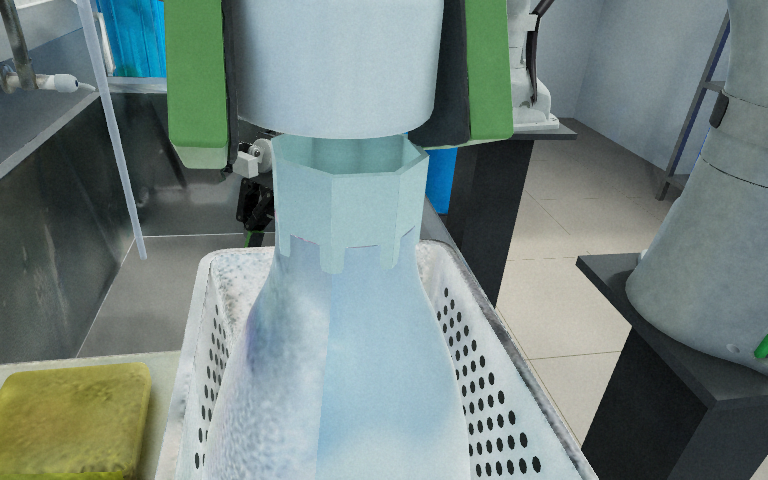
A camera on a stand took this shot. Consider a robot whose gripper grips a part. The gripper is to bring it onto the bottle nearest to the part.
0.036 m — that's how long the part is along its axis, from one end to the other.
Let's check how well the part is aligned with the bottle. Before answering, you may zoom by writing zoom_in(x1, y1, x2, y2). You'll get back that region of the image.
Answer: zoom_in(220, 20, 520, 320)
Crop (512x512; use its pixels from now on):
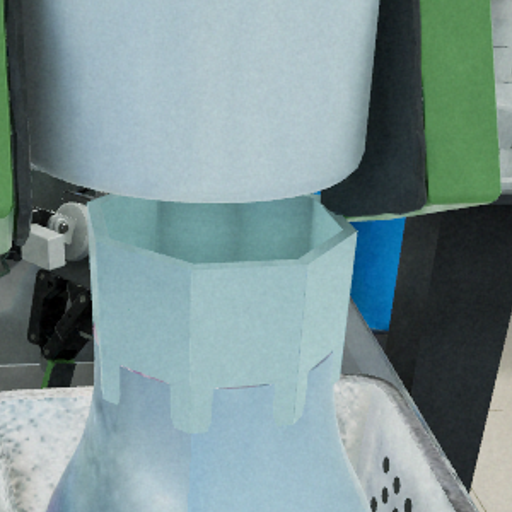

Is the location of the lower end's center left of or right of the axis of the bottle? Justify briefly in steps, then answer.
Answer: Lower end at [191, 152], bottle at [220, 215]
Gap along the axis ≈ 6.8 mm
Pushed straight on, it lands at [191, 216]
Its miss has a component of 29.1 px left
Scale that way ≈ 9.39 px/mm
Offset = 29.1 / 9.39 = 3.1 mm
=> Left

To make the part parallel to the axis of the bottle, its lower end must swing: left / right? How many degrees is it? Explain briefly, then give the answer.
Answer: Lower end at [191, 152]
10 mm back along its center line: [194, 49]
If it were straight, that would be at [193, 49]
The difference has a component of 0.9 px right
At about 10.46 px/mm, that's 0.9 / 10.46 = 0.1 mm
Its back end leans asin(0.1 / 10) = 1° that way, so its lower end points left
=> 1° right
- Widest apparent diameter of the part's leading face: 344 px
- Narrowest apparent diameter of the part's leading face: 98 px
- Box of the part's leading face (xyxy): [15, 111, 359, 210]
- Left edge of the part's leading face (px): [18, 143]
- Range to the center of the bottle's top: 9.1 cm
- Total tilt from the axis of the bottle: 1°
